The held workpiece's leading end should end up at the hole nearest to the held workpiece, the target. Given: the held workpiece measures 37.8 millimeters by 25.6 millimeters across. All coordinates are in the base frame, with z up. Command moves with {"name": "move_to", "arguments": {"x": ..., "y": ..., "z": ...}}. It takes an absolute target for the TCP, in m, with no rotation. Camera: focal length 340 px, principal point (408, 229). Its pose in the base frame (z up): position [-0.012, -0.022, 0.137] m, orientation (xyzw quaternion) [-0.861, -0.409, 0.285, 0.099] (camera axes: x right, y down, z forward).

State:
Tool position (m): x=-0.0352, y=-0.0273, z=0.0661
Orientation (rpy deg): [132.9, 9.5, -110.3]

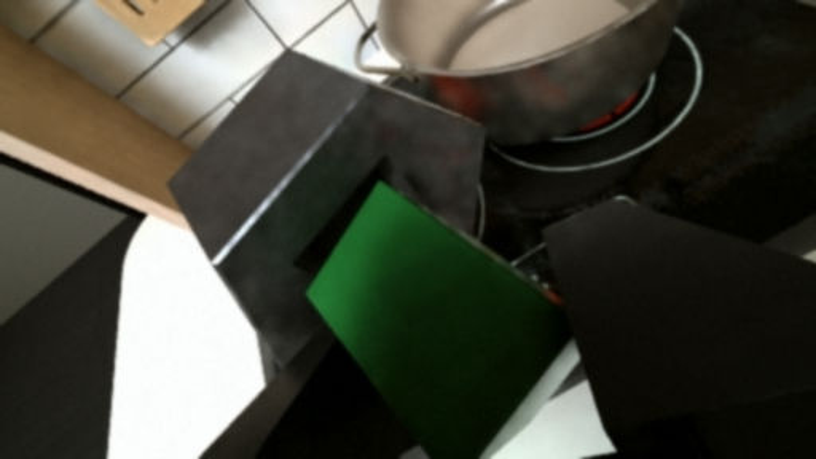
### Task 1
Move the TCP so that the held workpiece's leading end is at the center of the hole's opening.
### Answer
{"name": "move_to", "arguments": {"x": -0.0377, "y": -0.0277, "z": 0.0680}}
